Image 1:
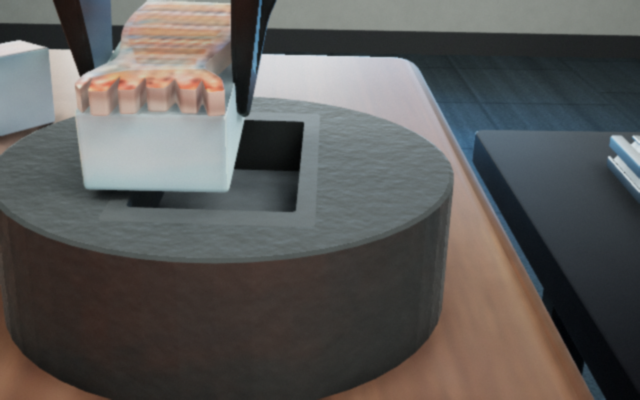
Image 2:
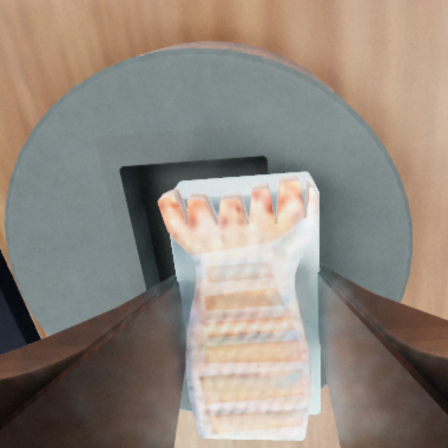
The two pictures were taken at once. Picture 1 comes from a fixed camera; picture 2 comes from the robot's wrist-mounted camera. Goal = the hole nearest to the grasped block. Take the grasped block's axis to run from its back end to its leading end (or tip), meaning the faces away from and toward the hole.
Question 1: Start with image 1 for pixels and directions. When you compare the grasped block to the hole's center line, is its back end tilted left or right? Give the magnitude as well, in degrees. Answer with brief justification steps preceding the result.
Leading end at (176, 136)
20 mm back along its center line: (172, 70)
If it were straight, that would be at (174, 67)
The difference has a component of 1.7 px left
At about 3.7 px/mm, that's 1.7 / 3.7 = 0.5 mm
Its back end leans asin(0.5 / 20) = 1° that way, so its leading end points right
=> Left, 1°
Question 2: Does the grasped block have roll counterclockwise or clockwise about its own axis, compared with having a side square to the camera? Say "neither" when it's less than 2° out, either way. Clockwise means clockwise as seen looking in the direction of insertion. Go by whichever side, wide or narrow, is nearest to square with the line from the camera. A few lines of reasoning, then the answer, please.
Across its leading end, its midline runs from (112, 135) to (241, 138)
Square to the camera, that would run from (111, 140) to (241, 133)
So it's rolled about 10° clockwise
=> Clockwise
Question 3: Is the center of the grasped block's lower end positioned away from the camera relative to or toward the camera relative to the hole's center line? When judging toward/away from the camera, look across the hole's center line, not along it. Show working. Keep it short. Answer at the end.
Image 1: leading end at (176, 136), hole at (226, 158)
Image 2: leading end at (251, 284), hole at (207, 274)
Let g be the gap along the axis, d the offset away from image 1's camera, and s the offset to the right in image 1
s ≈ -13.9 mm
In image 1 it looks 6.4 mm out along the axis: 0.94 g + 0.35 d + 0.01 s = 6.4
In image 2 it looks 0.5 mm out along the axis: 0.51 g + 0.78 d + 0.36 s = 0.5
Solving: g = 5.7 mm, d = 3.3 mm
=> Away
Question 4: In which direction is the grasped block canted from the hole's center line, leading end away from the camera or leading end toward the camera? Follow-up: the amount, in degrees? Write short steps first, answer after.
Leading end at (176, 136)
20 mm back along its center line: (172, 70)
If it were straight, that would be at (174, 67)
The difference has a component of 1.9 px toward the camera
At about 0.93 px/mm, that's 1.9 / 0.93 = 2.0 mm
Its back end leans asin(2.0 / 20) = 6° that way, so its leading end points away from the camera
=> Away, 6°
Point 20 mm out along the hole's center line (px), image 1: (225, 90)
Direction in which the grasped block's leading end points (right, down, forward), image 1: [-0.02, 0.88, 0.48]
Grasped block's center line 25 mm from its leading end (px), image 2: (250, 325)
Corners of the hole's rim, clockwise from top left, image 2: (118, 166), (267, 155), (277, 358), (162, 363)
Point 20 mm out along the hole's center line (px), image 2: (200, 309)
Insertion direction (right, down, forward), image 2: [0.03, -0.51, 0.86]
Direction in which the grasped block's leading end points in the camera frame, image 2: [0.04, -0.42, 0.91]
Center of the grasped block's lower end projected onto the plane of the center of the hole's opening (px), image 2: (252, 275)
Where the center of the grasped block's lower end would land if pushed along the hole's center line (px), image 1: (177, 155)
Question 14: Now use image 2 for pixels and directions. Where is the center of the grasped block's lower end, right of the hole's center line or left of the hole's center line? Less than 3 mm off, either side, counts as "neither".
Right
